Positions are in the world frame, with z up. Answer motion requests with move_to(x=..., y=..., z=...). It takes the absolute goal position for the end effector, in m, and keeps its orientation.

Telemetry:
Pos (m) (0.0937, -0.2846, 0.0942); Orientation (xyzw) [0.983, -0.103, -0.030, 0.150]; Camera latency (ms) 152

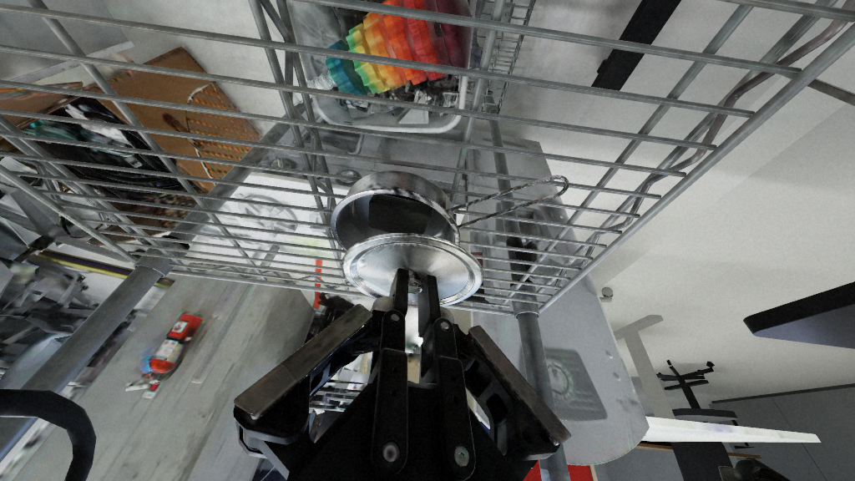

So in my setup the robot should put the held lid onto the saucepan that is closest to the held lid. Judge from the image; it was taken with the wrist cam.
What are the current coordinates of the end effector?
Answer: (0.0937, -0.2846, 0.0942)
